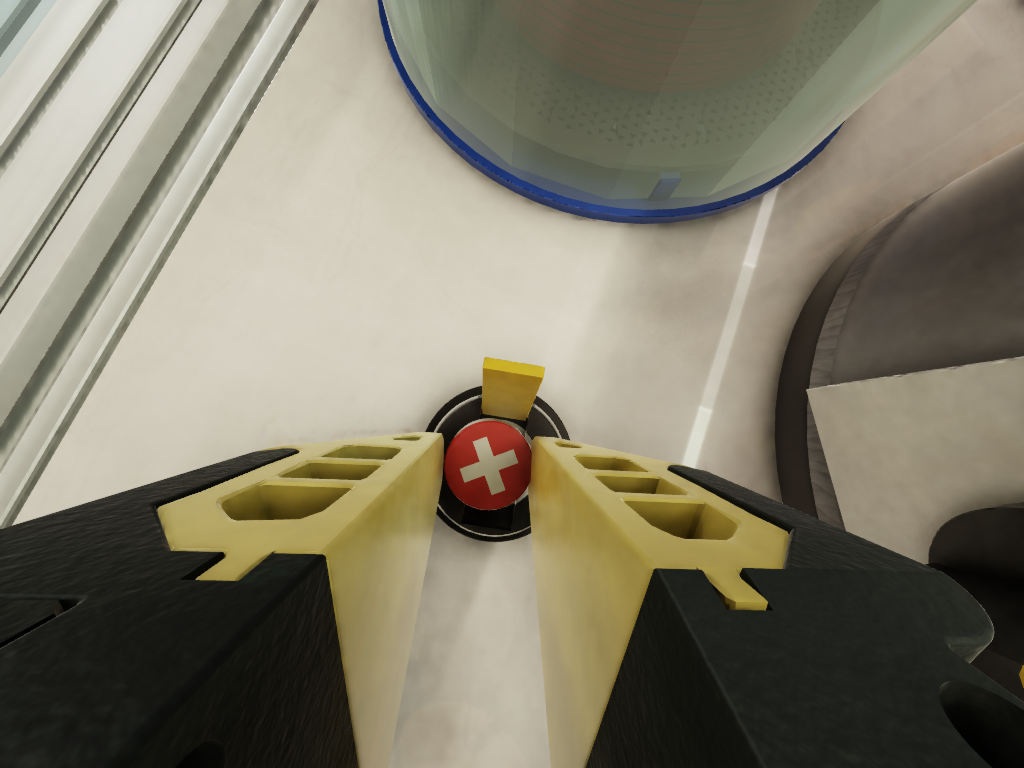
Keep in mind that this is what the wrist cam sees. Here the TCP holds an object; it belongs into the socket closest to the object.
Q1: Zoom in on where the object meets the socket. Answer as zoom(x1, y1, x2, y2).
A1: zoom(360, 300, 660, 600)
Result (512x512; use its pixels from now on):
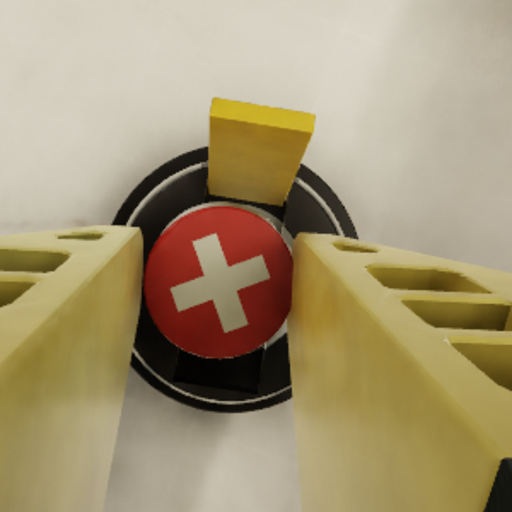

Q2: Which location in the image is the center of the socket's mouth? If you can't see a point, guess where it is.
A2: (231, 290)

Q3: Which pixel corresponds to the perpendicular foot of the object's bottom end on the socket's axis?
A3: (231, 298)

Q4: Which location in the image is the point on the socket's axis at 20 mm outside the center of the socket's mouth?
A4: (231, 304)

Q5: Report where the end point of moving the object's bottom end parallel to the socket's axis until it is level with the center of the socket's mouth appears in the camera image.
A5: (221, 266)

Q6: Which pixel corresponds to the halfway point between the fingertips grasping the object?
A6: (221, 260)

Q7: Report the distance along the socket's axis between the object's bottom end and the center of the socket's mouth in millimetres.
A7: Can't tell exactly when looking along the axis: about 6 to 17 mm. A look from the side would settle it.

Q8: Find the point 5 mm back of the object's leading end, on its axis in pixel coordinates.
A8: (220, 278)

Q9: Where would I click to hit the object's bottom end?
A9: (220, 271)

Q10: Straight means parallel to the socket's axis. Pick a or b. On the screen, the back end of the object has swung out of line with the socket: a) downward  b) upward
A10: a

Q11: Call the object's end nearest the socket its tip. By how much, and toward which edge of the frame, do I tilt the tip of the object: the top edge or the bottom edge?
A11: 8.0° toward the bottom edge

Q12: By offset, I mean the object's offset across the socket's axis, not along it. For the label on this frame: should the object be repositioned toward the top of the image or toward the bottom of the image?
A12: Bottom

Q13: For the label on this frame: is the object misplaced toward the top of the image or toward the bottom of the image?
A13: Top

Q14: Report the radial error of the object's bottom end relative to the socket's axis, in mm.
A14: 4
